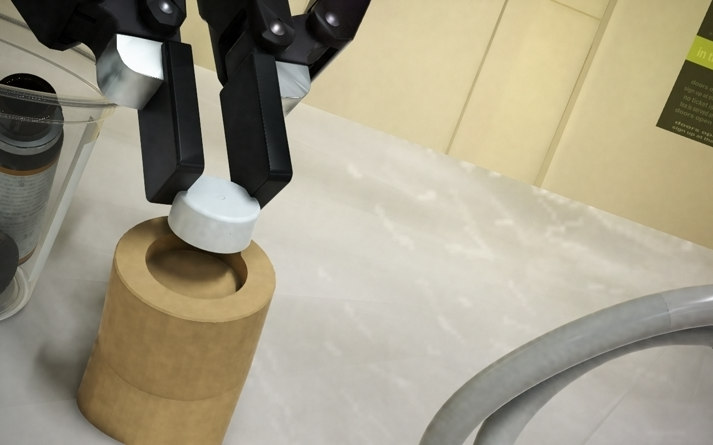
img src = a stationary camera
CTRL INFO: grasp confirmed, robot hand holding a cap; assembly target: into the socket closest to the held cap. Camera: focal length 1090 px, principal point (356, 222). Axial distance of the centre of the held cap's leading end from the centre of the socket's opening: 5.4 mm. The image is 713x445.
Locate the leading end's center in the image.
(209, 229)

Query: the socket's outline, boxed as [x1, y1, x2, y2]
[145, 232, 247, 298]

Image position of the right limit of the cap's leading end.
(250, 241)

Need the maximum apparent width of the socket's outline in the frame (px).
104

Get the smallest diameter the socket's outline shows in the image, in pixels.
64

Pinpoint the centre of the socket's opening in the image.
(197, 264)

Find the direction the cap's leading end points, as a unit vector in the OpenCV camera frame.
[-0.34, 0.83, 0.44]

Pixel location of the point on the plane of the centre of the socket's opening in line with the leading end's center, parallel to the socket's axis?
(205, 245)

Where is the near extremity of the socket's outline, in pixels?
(188, 296)

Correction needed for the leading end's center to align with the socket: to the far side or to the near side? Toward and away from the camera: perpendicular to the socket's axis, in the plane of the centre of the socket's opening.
near side

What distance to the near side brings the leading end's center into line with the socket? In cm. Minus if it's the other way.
0.84

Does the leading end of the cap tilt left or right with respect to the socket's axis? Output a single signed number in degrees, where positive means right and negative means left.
-3

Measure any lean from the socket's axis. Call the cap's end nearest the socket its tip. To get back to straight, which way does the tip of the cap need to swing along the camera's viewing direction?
Away from the camera

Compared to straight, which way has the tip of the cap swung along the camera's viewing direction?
Toward the camera

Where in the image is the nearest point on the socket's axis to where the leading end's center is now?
(201, 248)

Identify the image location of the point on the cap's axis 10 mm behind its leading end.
(220, 196)

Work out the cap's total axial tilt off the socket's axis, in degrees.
8
